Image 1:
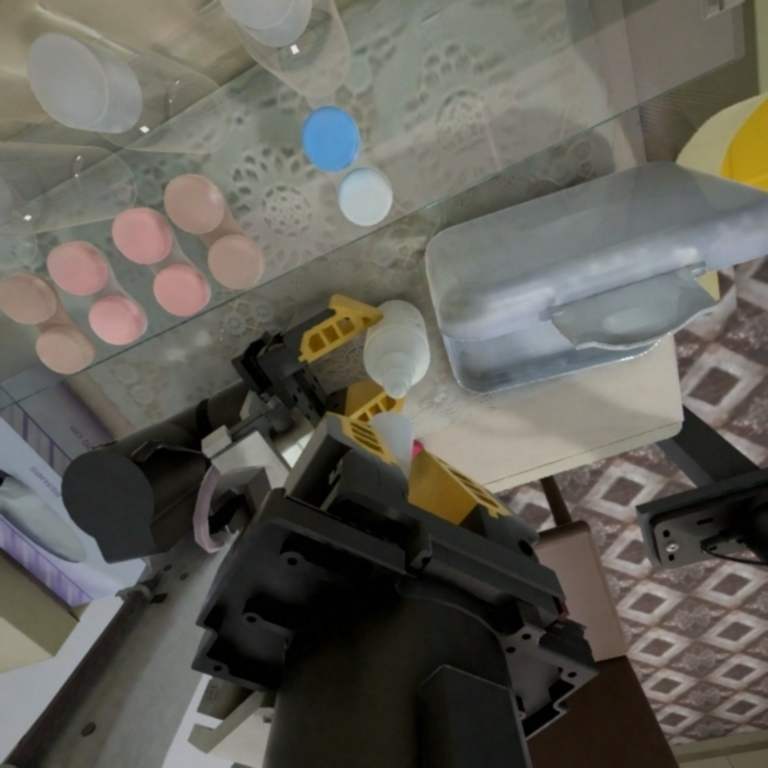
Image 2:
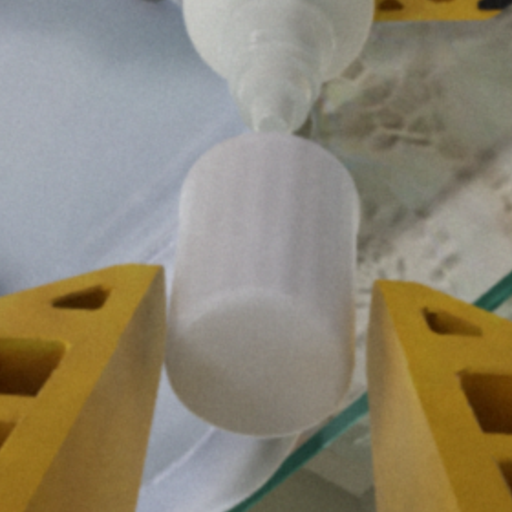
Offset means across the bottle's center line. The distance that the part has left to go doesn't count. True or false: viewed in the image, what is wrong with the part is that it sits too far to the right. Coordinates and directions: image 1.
False

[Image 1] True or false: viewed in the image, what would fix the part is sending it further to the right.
True

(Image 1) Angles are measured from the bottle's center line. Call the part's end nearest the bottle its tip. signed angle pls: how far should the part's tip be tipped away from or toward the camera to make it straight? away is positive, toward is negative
+4°

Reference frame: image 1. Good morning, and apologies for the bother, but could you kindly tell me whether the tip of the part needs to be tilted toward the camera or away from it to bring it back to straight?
Away

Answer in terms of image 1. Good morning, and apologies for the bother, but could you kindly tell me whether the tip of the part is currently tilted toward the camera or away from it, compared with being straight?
Toward

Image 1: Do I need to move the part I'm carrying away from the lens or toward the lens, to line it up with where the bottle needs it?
I need to move it toward the lens.

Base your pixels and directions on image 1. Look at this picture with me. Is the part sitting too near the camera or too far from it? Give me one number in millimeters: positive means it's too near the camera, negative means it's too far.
-4.8 mm

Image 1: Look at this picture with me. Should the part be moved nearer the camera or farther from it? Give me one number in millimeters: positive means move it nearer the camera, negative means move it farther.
+4.8 mm

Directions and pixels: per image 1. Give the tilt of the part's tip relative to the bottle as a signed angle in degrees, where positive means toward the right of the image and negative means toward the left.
+2°

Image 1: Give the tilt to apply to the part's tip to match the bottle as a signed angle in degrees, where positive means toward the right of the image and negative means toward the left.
-2°
